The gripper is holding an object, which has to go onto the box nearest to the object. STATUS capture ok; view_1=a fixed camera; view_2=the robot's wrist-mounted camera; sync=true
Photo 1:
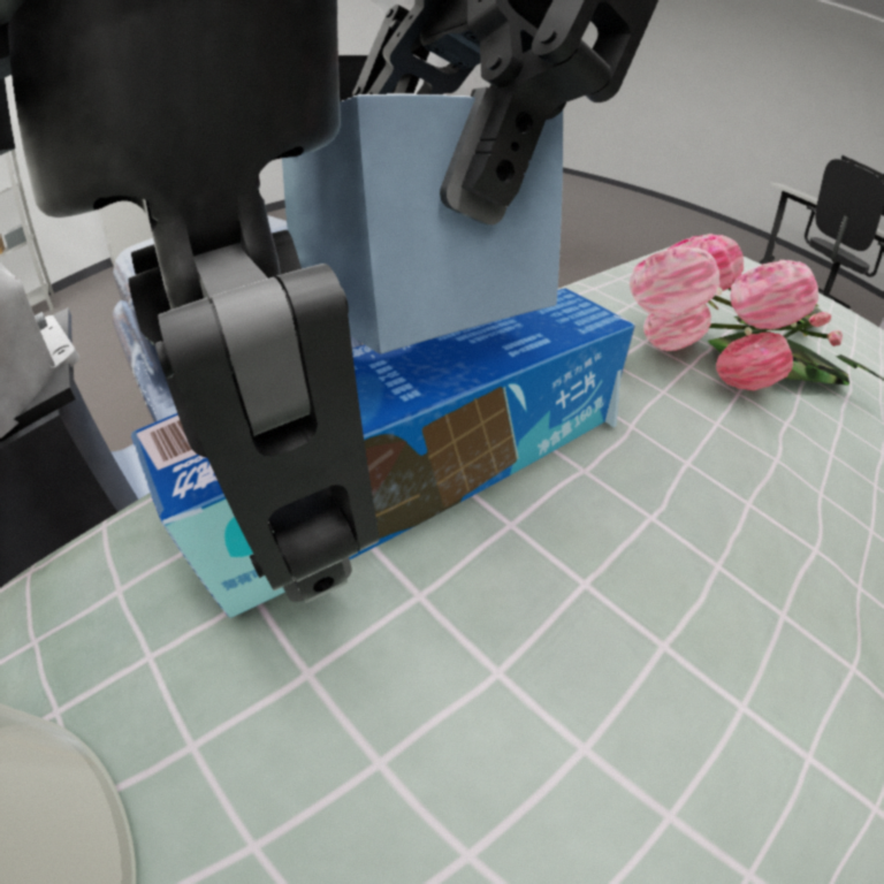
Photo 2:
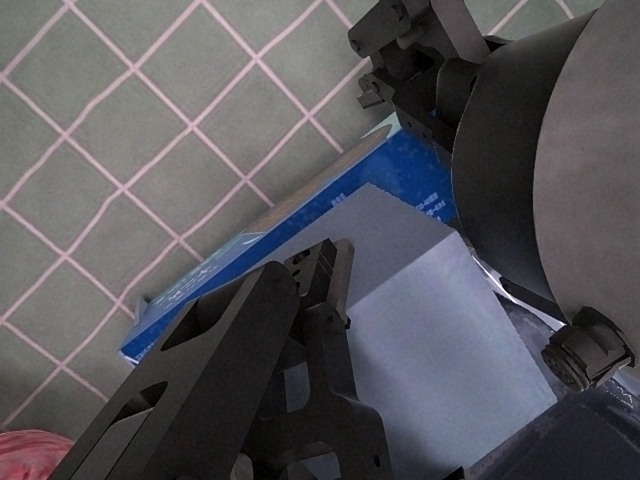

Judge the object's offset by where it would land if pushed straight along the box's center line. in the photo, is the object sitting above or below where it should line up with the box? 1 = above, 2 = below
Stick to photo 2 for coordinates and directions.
2
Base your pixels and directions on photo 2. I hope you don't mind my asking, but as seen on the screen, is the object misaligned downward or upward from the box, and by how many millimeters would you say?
Downward, 18.6 mm
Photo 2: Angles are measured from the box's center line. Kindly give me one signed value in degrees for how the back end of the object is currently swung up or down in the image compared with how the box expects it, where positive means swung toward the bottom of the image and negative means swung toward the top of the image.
+6°
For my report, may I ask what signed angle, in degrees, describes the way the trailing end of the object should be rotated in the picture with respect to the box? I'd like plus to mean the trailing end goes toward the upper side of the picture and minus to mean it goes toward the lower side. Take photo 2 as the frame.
+6°
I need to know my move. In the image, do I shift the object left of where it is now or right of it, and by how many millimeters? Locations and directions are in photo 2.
Left of it, 1.7 mm
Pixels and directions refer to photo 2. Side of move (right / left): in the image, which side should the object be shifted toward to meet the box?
Left
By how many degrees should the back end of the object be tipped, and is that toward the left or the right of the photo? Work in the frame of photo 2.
3°, toward the left.
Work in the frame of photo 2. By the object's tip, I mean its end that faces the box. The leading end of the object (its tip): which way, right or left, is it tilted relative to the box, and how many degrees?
Left, 3°
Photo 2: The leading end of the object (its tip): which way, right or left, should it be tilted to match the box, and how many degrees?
Right, 3°
